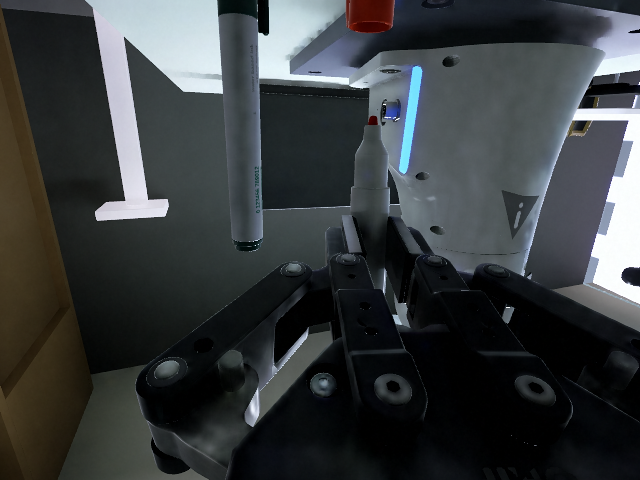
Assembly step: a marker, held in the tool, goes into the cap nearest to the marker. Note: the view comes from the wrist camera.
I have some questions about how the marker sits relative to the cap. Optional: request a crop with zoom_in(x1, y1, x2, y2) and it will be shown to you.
zoom_in(270, 0, 480, 210)
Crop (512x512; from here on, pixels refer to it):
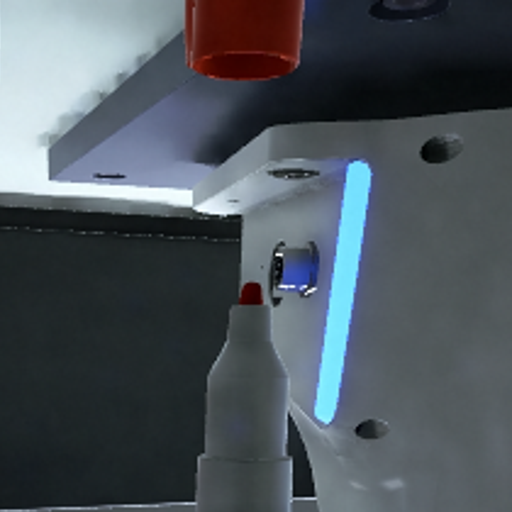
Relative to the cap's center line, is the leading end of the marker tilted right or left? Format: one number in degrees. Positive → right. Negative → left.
-1.0
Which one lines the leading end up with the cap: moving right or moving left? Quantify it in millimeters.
3.2 mm left
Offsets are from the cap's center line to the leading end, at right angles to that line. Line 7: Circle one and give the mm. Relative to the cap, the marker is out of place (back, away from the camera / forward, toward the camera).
Back, away from the camera, 4.9 mm
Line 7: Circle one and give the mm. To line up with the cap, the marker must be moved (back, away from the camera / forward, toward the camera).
Forward, toward the camera, 4.9 mm
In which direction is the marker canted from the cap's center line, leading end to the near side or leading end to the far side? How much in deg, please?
4.2 deg to the far side
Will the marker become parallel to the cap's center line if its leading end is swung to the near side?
Yes
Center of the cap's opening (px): (244, 65)
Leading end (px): (252, 281)
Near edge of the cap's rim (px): (244, 52)
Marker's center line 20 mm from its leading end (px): (247, 400)
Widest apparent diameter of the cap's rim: 94 px
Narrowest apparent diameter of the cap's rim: 26 px
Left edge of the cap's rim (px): (196, 66)
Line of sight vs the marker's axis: 84.0 deg
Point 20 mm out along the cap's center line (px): (236, 205)
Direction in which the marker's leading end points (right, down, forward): [0.01, -0.97, -0.24]
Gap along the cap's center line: 31.6 mm
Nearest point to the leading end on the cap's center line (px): (233, 280)
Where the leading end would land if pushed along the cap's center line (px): (264, 73)
